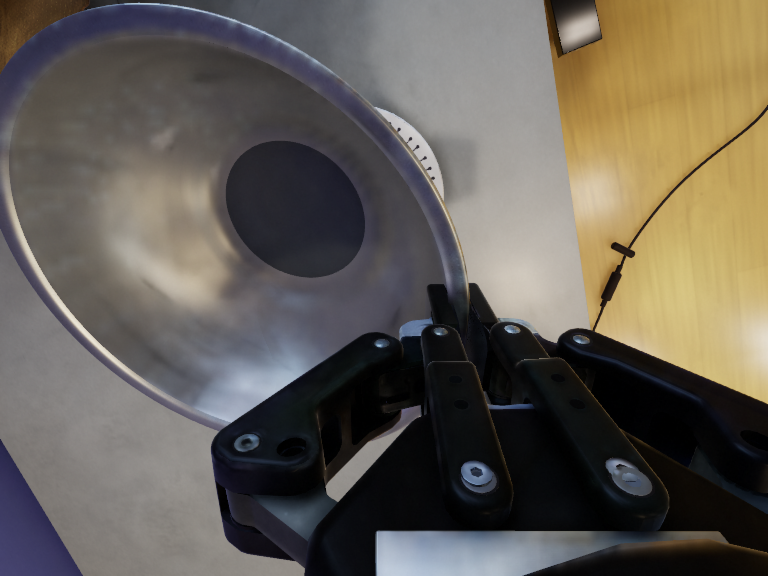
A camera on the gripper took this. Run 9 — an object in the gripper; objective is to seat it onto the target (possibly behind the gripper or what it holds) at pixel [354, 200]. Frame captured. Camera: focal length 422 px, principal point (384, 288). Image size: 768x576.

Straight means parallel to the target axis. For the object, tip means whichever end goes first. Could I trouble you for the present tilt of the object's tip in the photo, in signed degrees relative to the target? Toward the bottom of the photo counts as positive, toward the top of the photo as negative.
-18°
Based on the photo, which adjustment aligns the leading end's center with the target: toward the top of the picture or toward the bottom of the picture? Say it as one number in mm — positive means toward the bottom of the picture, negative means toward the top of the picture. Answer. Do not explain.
-6
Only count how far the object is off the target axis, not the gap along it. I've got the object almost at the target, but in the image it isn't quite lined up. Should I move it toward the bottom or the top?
top
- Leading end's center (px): (294, 215)
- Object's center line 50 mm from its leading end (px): (252, 263)
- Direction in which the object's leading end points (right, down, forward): [0.22, -0.57, 0.79]
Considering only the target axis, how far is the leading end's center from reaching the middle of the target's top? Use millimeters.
Hard to tell from nearly end-on: roughly 6 to 32 mm. A look from the side would settle it.
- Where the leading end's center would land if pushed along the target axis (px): (304, 210)
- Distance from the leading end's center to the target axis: 31 mm
